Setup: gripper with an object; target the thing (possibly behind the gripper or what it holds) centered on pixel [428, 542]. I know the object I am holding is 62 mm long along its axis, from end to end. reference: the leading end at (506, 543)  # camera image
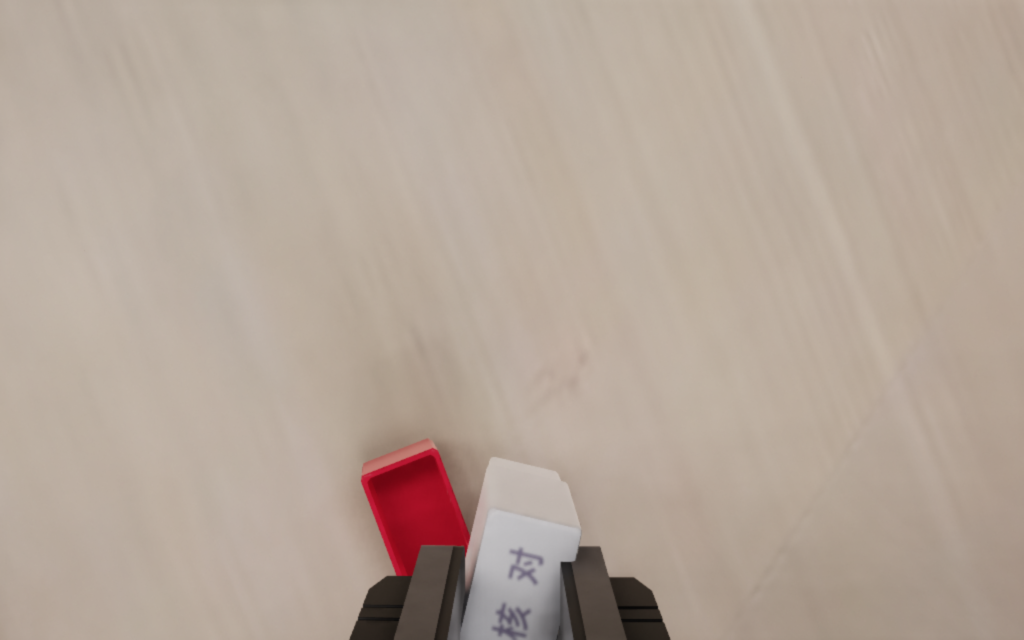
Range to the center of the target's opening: 21.4 cm

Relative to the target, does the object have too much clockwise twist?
Yes.

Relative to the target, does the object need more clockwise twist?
No.
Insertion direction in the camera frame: [-0.14, 0.02, 0.99]
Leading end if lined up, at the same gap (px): (429, 546)
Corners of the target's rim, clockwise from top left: (364, 479), (434, 452), (491, 604), (422, 632)

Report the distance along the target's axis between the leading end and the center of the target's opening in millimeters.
Hard to tell from nearly end-on: roughly 0 to 8 mm. A look from the side would settle it.
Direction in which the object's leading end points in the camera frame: [-0.01, 0.03, 1.00]
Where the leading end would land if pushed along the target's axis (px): (503, 539)
